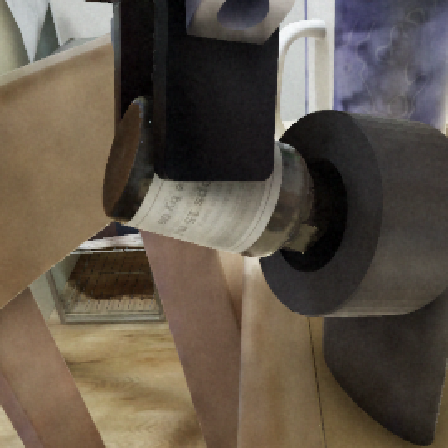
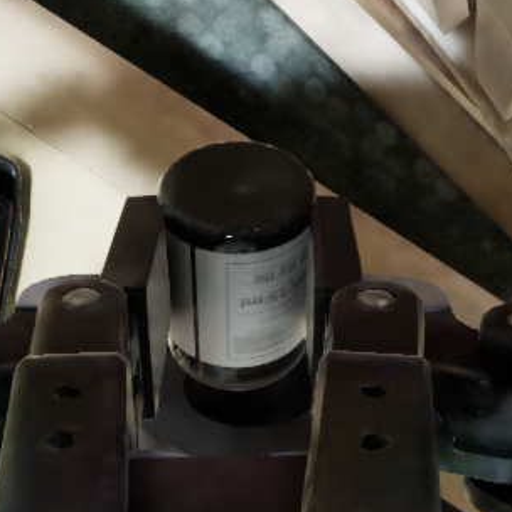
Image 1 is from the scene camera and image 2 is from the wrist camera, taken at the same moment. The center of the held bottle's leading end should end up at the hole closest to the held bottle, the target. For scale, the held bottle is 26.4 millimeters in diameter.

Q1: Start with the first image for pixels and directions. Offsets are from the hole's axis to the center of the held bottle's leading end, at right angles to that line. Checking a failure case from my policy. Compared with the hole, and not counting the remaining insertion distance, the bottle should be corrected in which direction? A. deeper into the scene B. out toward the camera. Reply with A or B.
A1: A
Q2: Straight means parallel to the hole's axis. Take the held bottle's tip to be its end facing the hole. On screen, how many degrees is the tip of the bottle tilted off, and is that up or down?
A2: 12°, down
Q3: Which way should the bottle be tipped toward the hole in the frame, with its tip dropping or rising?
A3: rising
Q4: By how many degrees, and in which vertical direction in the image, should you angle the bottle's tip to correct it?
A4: 12° up
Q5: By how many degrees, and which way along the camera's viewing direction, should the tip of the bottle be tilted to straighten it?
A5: 2° away from the camera
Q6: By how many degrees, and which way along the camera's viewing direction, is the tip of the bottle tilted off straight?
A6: 2° toward the camera
